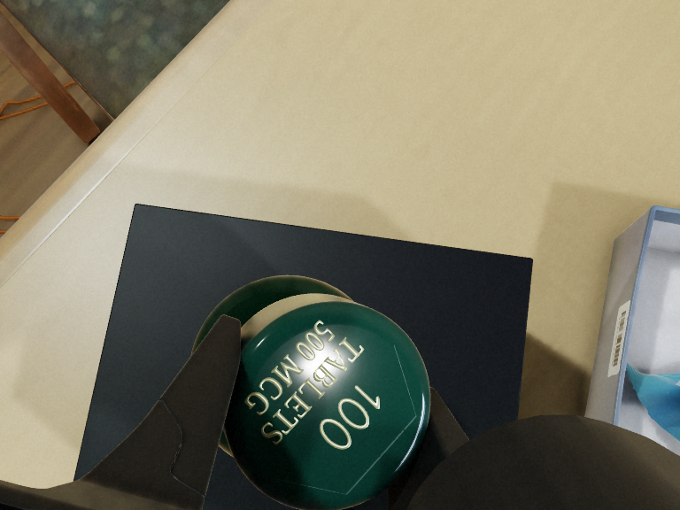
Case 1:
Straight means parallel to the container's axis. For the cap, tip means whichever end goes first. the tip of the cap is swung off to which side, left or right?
left
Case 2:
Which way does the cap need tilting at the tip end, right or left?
Right
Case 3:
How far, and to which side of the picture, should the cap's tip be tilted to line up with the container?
17° to the right
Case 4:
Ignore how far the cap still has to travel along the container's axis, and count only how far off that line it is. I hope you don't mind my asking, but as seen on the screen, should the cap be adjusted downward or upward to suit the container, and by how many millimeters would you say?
Upward, 7 mm
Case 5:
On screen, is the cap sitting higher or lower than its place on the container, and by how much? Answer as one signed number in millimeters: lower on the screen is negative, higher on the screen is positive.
-7 mm
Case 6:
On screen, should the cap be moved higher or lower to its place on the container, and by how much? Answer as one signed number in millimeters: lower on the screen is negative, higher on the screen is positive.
+7 mm
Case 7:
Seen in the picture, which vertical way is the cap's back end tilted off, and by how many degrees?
Down, 17°
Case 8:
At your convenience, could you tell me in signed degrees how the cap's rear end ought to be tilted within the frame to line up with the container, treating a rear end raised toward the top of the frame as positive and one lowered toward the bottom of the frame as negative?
+17°
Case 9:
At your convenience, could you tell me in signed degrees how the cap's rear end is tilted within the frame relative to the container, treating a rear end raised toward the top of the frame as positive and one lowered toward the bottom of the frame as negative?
-17°
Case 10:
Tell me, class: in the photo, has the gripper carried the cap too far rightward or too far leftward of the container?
It has carried it too far rightward.
